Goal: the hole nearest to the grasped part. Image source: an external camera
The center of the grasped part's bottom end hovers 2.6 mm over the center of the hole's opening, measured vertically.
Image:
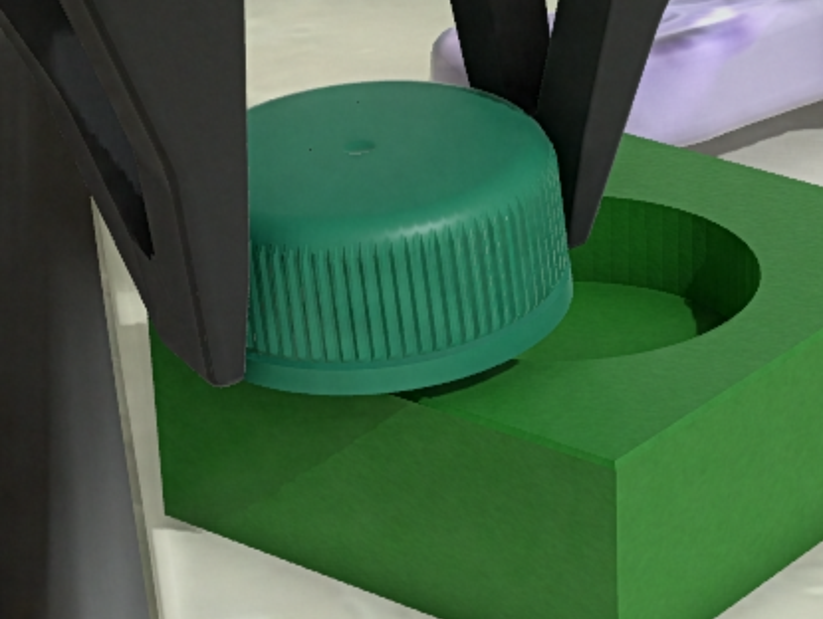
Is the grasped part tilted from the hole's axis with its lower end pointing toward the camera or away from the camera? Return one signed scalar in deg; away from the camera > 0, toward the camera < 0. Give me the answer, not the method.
+1.4
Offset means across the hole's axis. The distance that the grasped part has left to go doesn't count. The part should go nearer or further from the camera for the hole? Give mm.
Further, 11.9 mm.
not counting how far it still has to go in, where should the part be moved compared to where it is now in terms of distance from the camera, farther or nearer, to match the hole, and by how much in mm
farther, 11.9 mm
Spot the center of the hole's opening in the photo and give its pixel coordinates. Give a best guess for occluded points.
[563, 273]
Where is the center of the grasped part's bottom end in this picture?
[380, 303]
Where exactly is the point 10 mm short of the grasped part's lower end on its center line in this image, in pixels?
[370, 221]
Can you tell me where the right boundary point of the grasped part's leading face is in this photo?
[572, 286]
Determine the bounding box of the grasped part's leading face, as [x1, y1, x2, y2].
[187, 219, 572, 395]
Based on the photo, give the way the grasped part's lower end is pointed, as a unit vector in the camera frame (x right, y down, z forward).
[0.07, 0.87, 0.49]
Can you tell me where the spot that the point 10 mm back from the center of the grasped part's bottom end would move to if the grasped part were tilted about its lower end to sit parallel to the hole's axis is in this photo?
[376, 220]
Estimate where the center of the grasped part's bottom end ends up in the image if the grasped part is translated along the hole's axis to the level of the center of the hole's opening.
[381, 324]
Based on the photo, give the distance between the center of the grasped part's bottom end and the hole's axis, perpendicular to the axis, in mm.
24.0
